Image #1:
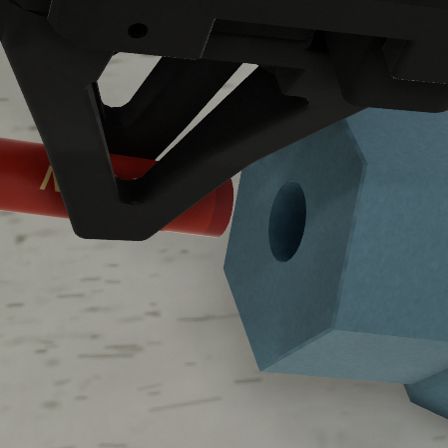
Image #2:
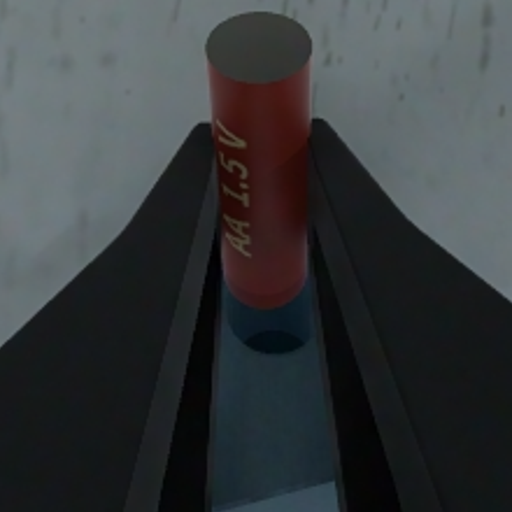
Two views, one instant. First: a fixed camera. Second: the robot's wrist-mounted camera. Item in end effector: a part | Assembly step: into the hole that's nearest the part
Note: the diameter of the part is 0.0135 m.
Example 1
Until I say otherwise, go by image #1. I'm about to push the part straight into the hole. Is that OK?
Not yet. Move the part 1.5 mm toward the bottom of the picture and 4.0 mm to the far side. Then push it straight in.
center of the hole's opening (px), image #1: (286, 221)
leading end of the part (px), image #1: (224, 205)
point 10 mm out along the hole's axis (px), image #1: (244, 215)
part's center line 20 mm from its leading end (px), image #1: (131, 192)
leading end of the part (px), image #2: (265, 273)
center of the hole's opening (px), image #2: (273, 305)
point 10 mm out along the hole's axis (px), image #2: (273, 273)
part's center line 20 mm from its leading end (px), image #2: (263, 194)
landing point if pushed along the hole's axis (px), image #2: (265, 327)
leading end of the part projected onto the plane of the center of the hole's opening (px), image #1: (296, 215)
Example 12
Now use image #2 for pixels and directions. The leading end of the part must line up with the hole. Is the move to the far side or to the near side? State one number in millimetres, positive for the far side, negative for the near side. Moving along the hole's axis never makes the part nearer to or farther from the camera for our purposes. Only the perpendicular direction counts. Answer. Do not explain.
4.0
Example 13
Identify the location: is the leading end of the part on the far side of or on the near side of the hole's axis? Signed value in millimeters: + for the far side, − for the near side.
-4.0
